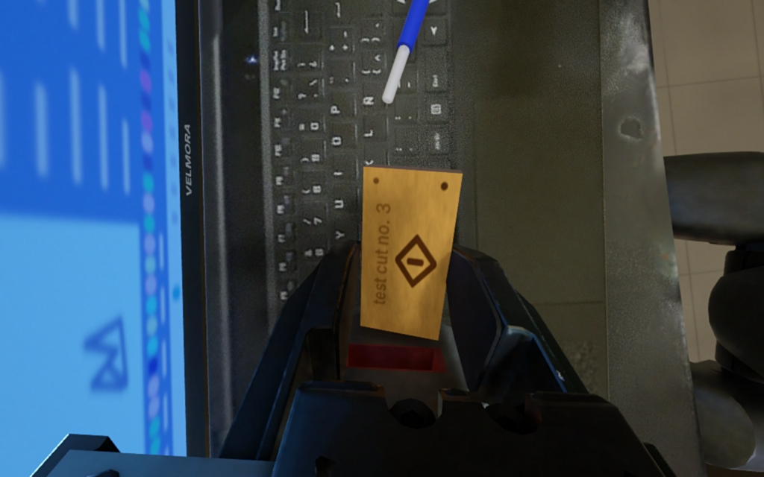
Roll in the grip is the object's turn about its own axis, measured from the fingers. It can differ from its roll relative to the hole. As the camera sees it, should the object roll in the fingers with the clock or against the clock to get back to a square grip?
against the clock

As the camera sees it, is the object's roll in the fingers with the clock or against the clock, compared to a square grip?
with the clock

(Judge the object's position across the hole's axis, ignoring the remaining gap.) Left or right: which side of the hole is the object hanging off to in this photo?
right

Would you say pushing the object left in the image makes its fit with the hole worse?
No

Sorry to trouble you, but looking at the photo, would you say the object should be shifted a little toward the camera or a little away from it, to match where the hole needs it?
toward

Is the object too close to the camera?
No.

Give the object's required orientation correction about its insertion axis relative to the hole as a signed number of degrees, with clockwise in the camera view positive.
-11°

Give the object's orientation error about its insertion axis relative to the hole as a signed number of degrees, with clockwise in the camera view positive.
11°
